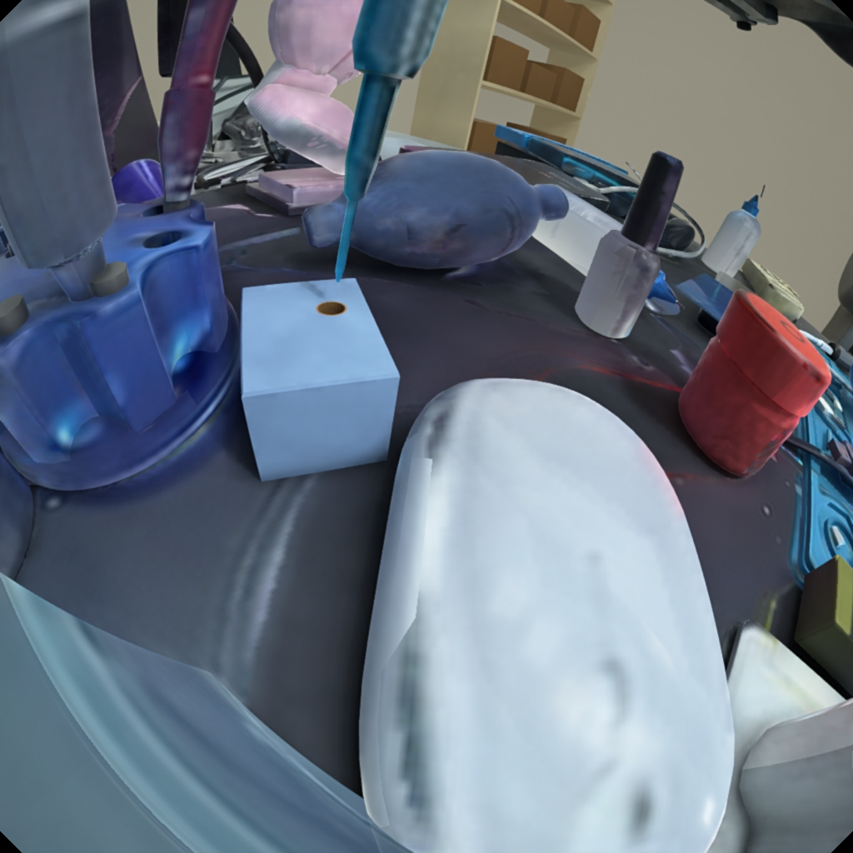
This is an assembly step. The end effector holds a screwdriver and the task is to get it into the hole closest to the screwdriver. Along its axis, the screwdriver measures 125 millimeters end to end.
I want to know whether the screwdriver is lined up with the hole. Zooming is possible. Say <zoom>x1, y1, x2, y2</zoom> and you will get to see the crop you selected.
<zoom>210, 130, 440, 360</zoom>
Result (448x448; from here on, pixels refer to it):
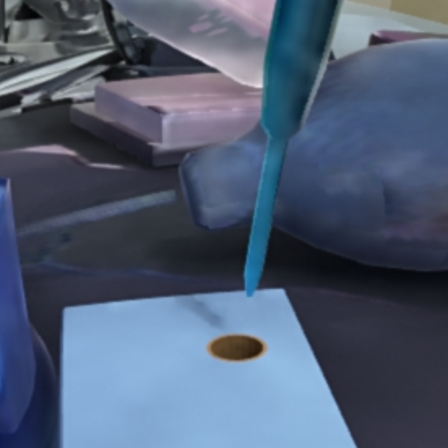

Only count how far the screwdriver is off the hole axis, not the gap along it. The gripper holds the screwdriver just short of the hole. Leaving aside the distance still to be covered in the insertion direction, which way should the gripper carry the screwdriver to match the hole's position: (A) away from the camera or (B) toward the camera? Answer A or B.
B

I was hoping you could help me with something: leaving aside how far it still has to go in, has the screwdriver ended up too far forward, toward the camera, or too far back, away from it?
back

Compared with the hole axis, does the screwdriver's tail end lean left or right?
Right

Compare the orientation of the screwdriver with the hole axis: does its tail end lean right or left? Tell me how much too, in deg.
Right, 6°

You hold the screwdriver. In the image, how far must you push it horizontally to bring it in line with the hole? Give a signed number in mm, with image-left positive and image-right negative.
+1 mm

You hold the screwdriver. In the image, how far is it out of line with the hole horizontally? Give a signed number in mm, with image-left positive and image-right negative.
-1 mm

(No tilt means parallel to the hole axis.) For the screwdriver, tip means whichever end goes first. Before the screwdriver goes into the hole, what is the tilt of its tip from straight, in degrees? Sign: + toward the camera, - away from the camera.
+2°
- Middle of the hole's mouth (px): (236, 347)
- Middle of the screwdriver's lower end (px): (249, 296)
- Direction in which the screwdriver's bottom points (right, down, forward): [-0.26, 0.70, 0.67]
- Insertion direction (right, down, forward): [-0.17, 0.67, 0.72]
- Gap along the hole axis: 5 mm
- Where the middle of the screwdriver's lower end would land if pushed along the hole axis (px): (247, 339)
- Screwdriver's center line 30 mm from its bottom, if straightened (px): (272, 13)
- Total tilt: 6°
